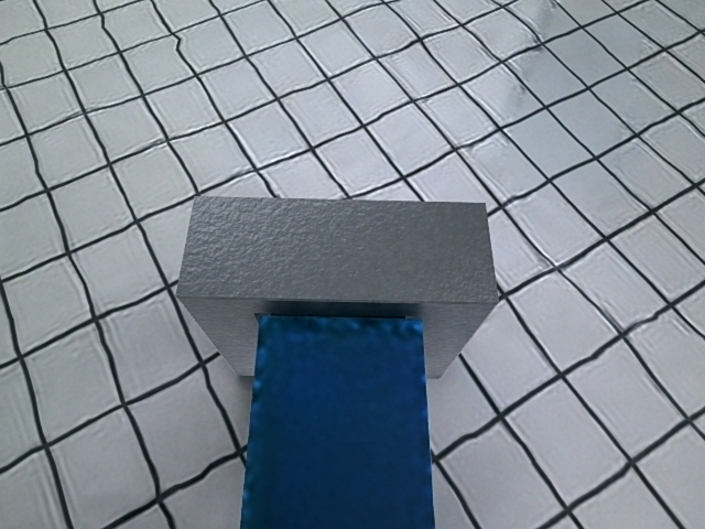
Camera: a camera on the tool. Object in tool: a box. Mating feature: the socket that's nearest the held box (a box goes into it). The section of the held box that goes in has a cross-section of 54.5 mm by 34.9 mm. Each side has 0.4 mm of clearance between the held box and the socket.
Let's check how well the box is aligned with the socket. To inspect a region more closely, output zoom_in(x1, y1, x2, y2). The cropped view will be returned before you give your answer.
zoom_in(150, 169, 510, 529)
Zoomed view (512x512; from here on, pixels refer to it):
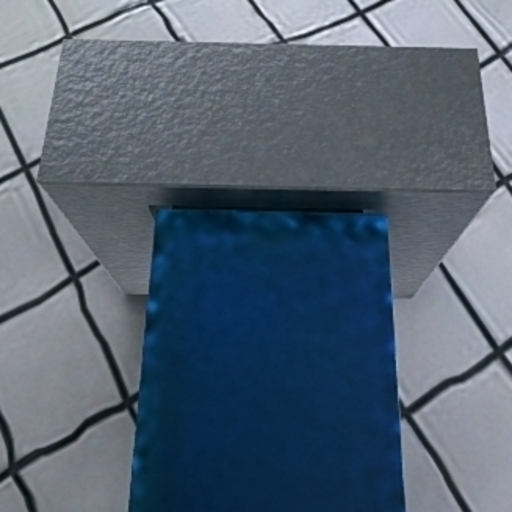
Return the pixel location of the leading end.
(273, 232)
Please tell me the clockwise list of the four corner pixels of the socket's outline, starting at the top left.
(147, 205), (383, 209), (365, 254), (167, 251)
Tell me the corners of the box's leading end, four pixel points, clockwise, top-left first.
(155, 206), (392, 210), (369, 253), (172, 250)
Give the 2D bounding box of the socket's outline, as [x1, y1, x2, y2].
[147, 205, 383, 254]
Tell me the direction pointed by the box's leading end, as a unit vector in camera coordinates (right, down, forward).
[0.00, -0.90, 0.44]
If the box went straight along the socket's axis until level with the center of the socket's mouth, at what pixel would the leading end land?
(273, 227)
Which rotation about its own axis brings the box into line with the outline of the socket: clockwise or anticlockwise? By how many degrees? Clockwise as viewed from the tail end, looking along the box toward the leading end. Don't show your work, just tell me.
anticlockwise, 1°
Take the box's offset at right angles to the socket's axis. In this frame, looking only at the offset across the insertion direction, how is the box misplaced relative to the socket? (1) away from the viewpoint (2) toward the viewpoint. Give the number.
2
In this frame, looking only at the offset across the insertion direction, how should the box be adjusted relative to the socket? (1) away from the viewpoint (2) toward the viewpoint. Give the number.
1
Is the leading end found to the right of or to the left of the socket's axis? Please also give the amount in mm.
right, 2 mm
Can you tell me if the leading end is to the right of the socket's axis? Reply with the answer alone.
yes
